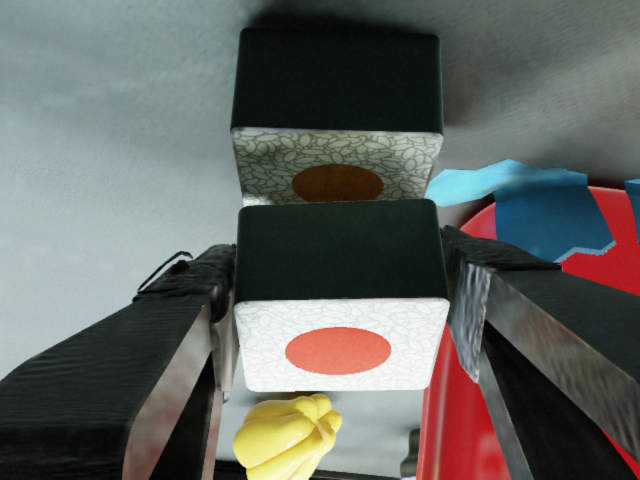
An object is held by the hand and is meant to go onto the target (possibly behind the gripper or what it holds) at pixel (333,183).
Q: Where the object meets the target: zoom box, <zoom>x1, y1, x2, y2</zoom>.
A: <zoom>140, 60, 520, 440</zoom>
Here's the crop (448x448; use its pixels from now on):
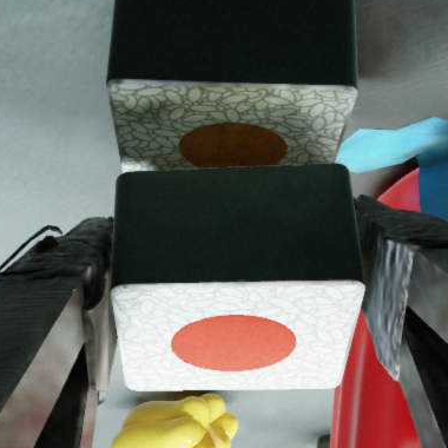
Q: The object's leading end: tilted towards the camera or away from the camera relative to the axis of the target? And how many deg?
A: Away, 11 degrees
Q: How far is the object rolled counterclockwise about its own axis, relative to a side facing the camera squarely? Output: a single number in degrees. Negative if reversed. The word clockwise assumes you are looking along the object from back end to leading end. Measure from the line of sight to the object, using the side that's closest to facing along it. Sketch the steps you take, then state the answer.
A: Across its leading end, its midline runs from [120, 235] to [337, 227]
Square to the camera, that would run from [120, 237] to [338, 225]
So it's rolled about 3° clockwise
=> -3
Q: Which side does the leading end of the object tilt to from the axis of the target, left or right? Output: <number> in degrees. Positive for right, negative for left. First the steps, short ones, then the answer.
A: Leading end at [229, 231]
20 mm back along its center line: [235, 336]
If it were straight, that would be at [225, 345]
The difference has a component of 9.3 px right
At about 6.25 px/mm, that's 9.3 / 6.25 = 1.5 mm
Its back end leans asin(1.5 / 20) = 4° that way, so its leading end points left
=> -4
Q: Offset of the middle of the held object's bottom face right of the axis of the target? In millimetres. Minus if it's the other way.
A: 0.6
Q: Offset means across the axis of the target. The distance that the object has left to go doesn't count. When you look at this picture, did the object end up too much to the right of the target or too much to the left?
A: right
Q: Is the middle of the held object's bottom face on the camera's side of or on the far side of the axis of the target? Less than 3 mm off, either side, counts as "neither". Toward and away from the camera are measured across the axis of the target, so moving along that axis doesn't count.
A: Far side
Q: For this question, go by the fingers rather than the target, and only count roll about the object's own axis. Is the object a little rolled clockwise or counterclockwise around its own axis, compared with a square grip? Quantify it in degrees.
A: 0 degrees
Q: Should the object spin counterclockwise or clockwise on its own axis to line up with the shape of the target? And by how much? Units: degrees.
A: Clockwise, 1 degree
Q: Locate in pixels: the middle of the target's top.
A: [228, 145]
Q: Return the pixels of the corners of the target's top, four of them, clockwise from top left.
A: [102, 78], [361, 88], [326, 198], [123, 190]
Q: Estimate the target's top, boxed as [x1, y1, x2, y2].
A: [102, 78, 361, 198]
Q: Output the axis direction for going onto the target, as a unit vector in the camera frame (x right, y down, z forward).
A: [0.04, -0.91, 0.41]
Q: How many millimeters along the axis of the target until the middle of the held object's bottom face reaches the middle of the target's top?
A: 9.9 mm
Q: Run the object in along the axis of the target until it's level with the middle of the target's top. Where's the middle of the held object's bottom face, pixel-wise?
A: [230, 179]
